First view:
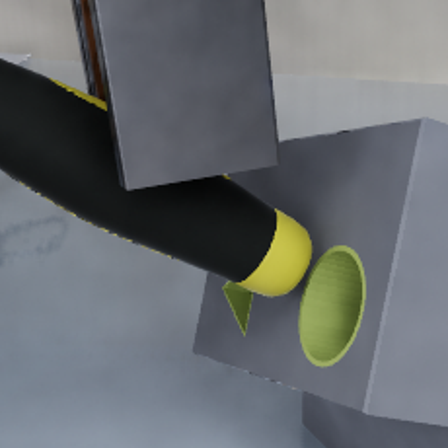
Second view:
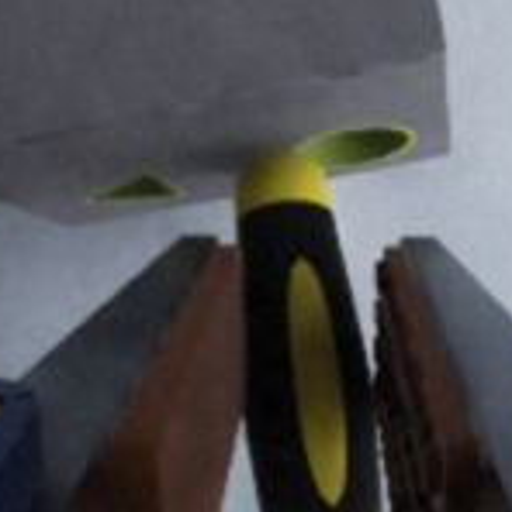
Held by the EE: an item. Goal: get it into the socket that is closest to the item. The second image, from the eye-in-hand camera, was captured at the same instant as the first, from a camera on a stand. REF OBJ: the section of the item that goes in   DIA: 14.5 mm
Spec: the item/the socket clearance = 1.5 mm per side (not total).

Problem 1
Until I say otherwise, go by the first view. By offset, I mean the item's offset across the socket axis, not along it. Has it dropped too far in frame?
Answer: No
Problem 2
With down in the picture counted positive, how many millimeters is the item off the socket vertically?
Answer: -5 mm
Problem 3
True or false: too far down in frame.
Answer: False
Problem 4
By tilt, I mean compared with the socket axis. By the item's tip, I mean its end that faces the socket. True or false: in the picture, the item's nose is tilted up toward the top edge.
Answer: False
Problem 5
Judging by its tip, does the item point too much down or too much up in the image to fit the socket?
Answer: down
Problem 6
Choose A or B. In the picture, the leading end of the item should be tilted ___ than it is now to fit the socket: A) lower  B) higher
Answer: B
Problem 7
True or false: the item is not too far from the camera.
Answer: False
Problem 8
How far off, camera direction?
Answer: 10 mm too far from the camera.
